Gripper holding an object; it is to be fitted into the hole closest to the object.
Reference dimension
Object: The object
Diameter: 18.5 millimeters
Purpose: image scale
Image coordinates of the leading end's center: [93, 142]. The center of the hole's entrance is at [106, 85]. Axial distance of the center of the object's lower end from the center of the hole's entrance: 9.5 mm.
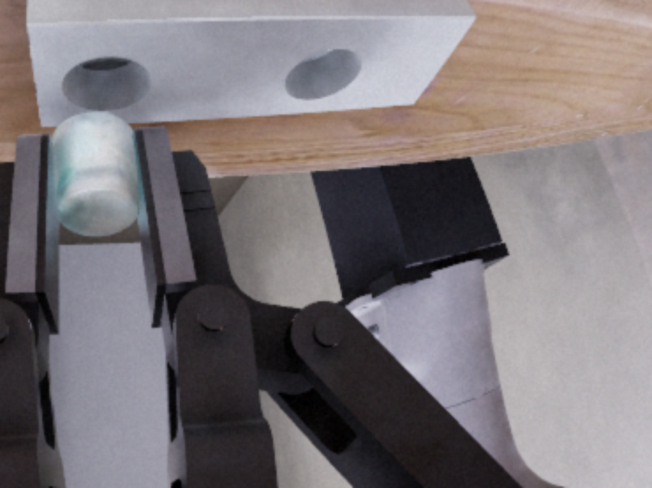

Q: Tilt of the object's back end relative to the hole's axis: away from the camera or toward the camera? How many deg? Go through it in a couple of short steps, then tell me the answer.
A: If it were straight, the object would be seen about 60° from end-on
It's seen about 46° from end-on
Its back end leans 60 - 46 = 14° toward the camera, so its leading end points away from the camera
So: toward, 14 degrees

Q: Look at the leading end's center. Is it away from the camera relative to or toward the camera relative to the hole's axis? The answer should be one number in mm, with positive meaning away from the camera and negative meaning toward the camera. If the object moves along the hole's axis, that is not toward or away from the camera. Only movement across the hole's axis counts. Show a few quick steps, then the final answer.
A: Leading end at [93, 142], hole at [106, 85]
Gap along the axis ≈ 9.5 mm
Pushed straight in, it lands at [91, 107]
Its miss has a component of 20.1 px away from the camera
Scale that way ≈ 2.55 px/mm
Offset = 20.1 / 2.55 = 7.9 mm
So: +7.9

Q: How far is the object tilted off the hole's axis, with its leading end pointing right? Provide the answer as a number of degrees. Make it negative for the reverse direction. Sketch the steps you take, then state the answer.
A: Leading end at [93, 142]
10 mm back along its center line: [95, 177]
If it were straight, that would be at [95, 183]
The difference has a component of 0.5 px right
At about 4.78 px/mm, that's 0.5 / 4.78 = 0.1 mm
Its back end leans asin(0.1 / 10) = 1° that way, so its leading end points left
So: -1

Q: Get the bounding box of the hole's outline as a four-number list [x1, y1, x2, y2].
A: [61, 57, 151, 110]

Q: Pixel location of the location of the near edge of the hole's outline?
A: [105, 57]

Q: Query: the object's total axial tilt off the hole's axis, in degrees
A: 14 degrees
